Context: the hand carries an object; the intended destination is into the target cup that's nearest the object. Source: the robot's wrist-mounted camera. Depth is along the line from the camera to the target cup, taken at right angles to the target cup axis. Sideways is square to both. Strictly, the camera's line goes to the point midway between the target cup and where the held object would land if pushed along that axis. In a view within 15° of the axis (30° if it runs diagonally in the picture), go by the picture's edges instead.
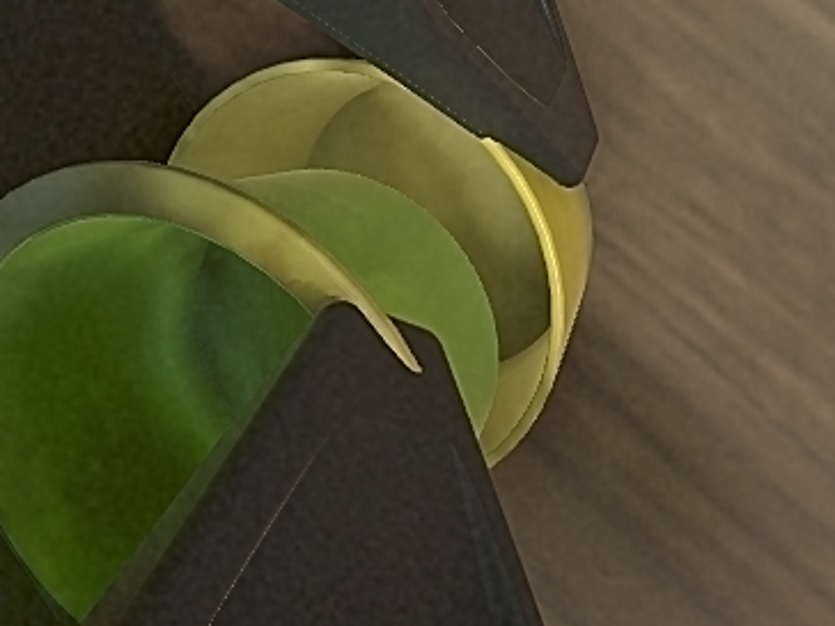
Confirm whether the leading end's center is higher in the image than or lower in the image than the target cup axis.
Lower
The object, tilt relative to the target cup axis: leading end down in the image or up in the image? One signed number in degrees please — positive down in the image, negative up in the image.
-1
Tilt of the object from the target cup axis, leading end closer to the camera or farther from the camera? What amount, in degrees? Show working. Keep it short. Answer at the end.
Leading end at (336, 336)
30 mm back along its center line: (190, 449)
If it were straight, that would be at (185, 445)
The difference has a component of 1.6 px closer to the camera
At about 7.8 px/mm, that's 1.6 / 7.8 = 0.2 mm
Its rear end leans asin(0.2 / 30) = 0° that way
So: 0 degrees
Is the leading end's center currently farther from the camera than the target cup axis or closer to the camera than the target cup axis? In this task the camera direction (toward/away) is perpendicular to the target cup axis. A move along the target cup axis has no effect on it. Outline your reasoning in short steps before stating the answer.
Leading end at (336, 336), target cup at (339, 291)
Gap along the axis ≈ 0.7 mm
Pushed straight in, it lands at (339, 334)
Its miss has a component of 24.8 px farther from the camera
Scale that way ≈ 7.4 px/mm
Offset = 24.8 / 7.4 = 3.4 mm
So: Farther
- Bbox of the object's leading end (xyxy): [190, 166, 500, 491]
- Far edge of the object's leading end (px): (227, 410)
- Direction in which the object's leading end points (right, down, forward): [0.52, -0.31, 0.80]
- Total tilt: 1 degree
